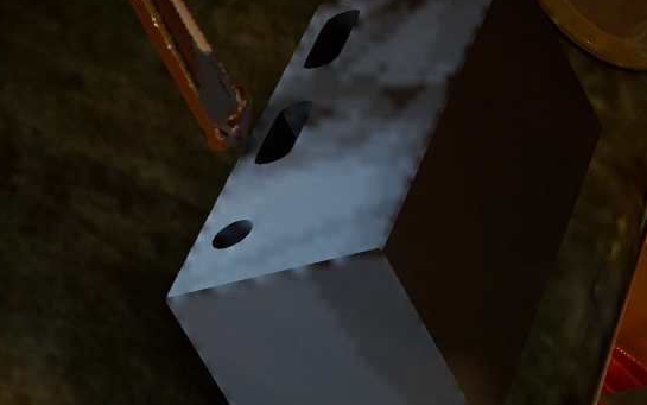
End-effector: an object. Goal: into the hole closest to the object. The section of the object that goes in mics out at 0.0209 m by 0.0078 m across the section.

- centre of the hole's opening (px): (284, 132)
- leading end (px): (236, 132)
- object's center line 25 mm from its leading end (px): (182, 37)
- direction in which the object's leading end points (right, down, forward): [0.44, 0.78, 0.44]
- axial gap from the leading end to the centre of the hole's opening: 1.8 mm
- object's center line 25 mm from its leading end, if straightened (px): (181, 37)
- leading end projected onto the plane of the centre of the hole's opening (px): (240, 139)

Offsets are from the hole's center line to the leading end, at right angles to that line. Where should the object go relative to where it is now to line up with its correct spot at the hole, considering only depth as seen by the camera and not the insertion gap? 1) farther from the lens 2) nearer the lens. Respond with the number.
2

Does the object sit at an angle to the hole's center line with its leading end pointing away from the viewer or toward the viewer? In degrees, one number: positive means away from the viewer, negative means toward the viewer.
-1

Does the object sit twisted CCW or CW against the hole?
It sits twisted 12° CCW.
